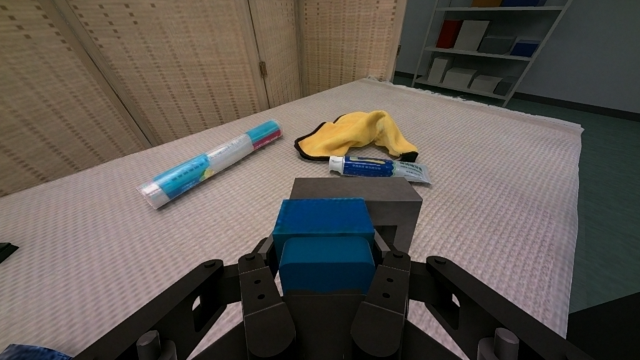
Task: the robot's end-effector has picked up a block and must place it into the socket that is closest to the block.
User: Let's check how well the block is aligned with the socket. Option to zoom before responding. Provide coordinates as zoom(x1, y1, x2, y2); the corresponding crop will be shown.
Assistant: zoom(170, 60, 460, 350)
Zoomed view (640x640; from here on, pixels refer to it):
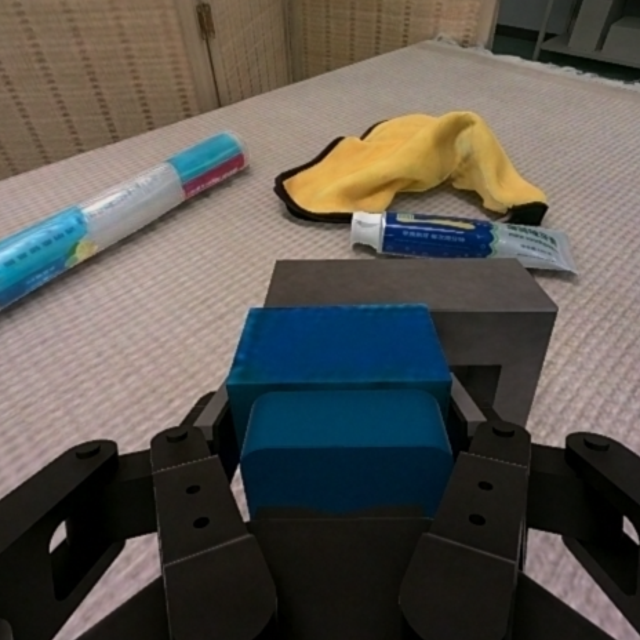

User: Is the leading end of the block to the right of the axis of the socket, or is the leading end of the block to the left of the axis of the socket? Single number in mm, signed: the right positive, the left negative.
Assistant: -27.4

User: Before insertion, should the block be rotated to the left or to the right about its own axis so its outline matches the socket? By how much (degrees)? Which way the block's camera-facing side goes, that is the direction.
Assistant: Right, 1°

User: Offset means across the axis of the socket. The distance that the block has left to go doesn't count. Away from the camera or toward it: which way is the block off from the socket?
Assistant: toward

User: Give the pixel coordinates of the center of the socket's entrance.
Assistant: (413, 424)

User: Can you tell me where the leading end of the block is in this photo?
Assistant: (339, 374)

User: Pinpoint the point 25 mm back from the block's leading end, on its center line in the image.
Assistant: (340, 426)

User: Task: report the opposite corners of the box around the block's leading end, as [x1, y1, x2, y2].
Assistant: [249, 303, 426, 432]

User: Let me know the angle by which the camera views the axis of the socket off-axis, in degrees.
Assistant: 49°

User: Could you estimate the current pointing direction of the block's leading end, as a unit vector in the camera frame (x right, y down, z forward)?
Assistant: [0.01, -0.47, 0.88]

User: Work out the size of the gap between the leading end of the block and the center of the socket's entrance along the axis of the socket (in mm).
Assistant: 4.1 mm

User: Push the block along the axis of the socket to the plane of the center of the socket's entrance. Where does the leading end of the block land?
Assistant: (339, 367)

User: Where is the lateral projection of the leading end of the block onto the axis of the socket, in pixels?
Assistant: (414, 432)

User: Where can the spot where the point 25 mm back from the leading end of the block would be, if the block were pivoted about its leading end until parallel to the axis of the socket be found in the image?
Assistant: (340, 425)
